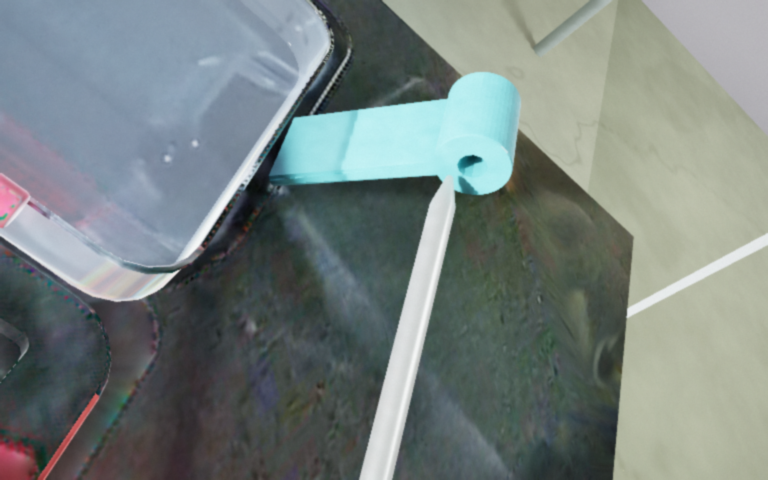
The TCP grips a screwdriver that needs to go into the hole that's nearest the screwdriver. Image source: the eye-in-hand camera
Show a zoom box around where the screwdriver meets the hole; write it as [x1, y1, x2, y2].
[340, 120, 490, 270]
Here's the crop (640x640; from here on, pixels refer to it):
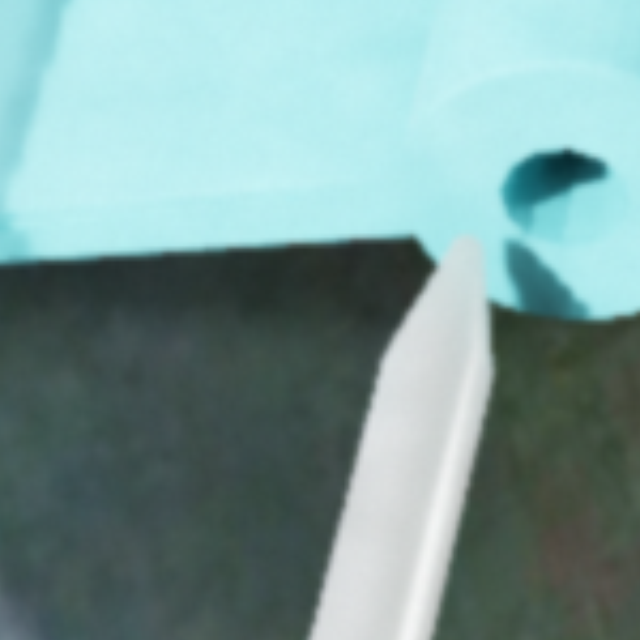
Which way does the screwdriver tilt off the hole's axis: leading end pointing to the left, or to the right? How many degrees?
Right, 2°
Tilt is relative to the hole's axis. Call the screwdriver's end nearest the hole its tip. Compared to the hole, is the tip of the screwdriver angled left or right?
Right.
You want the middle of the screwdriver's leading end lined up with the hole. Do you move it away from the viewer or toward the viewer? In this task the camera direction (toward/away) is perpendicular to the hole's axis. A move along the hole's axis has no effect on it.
Toward
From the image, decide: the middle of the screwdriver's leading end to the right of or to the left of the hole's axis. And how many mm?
Left, 4 mm
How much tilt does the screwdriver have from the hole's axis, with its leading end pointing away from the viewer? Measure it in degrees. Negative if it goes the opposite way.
-9
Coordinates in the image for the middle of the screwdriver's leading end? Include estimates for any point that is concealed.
(468, 245)
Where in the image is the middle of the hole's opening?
(565, 198)
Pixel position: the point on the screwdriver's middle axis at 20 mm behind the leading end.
(386, 562)
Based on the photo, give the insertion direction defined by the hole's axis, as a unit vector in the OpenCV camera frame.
[0.20, -0.73, 0.66]
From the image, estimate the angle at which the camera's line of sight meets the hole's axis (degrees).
42°
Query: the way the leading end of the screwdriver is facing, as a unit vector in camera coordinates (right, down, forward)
[0.24, -0.81, 0.53]
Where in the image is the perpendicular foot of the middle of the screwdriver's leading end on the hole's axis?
(558, 240)
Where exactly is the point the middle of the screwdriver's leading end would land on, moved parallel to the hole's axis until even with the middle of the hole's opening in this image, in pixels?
(477, 203)
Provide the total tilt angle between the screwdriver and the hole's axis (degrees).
9°
